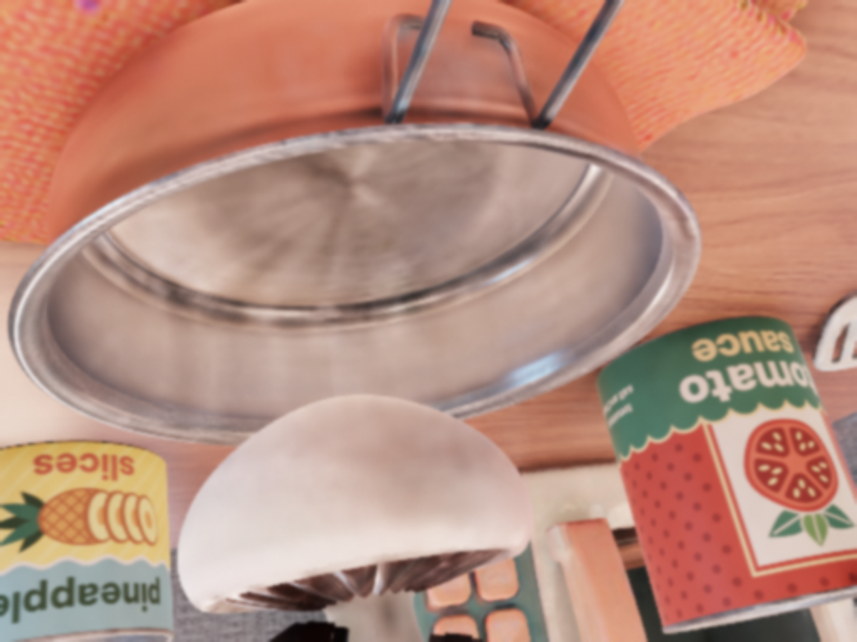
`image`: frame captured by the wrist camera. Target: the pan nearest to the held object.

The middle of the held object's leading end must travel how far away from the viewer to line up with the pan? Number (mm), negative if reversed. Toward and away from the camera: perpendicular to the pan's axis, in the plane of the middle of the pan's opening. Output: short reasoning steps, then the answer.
Leading end at (339, 401), pan at (369, 340)
Gap along the axis ≈ 11.8 mm
Pushed straight in, it lands at (329, 324)
Its miss has a component of 20.8 px toward the viewer
Scale that way ≈ 2.83 px/mm
Offset = 20.8 / 2.83 = 7.3 mm
So: 7.3

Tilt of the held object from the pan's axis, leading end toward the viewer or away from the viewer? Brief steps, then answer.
If it were straight, the held object would be seen about 70° from end-on
It's seen about 73° from end-on
Its back end leans 73 - 70 = 3° away from the viewer, so its leading end points toward the viewer
So: Toward

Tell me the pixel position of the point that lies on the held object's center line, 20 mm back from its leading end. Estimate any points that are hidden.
(361, 548)

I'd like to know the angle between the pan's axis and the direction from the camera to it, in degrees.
66°

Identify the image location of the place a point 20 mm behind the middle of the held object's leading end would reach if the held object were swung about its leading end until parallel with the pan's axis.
(359, 547)

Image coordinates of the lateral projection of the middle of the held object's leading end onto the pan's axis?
(380, 412)
